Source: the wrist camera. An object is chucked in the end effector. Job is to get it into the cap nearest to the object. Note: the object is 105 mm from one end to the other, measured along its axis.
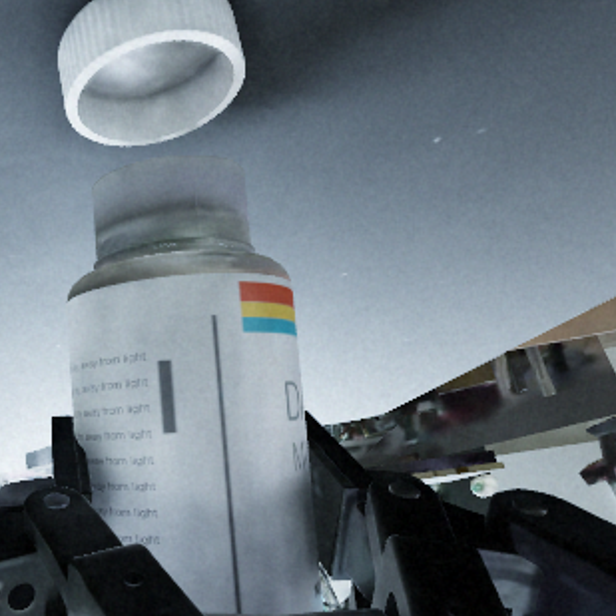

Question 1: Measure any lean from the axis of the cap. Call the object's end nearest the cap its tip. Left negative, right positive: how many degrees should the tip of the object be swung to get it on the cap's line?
-6°

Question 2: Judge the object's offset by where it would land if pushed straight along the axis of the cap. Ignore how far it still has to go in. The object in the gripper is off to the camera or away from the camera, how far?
Away from the camera, 11.6 mm.

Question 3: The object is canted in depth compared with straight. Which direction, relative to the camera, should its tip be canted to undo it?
Away from the camera

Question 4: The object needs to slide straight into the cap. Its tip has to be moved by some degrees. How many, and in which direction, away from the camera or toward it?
8 degrees, away from the camera.
